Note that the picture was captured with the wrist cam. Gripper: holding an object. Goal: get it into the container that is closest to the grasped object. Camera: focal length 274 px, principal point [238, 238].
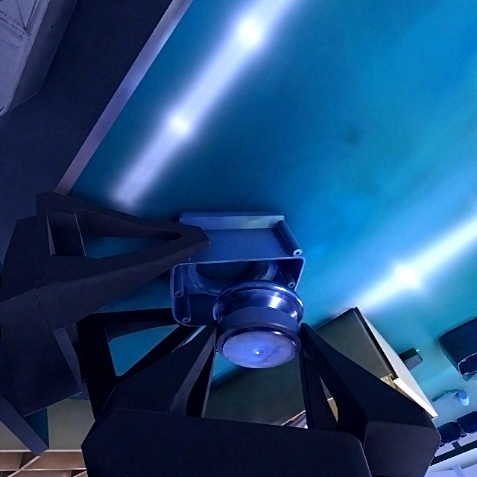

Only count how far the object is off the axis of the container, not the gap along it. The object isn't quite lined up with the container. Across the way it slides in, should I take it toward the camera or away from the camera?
toward
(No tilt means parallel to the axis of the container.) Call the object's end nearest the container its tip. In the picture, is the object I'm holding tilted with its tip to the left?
No
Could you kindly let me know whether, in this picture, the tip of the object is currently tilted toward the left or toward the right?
The tip is tilted toward the right.
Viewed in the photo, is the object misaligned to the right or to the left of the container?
Right
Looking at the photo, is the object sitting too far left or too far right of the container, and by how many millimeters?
Too far right, 9 mm
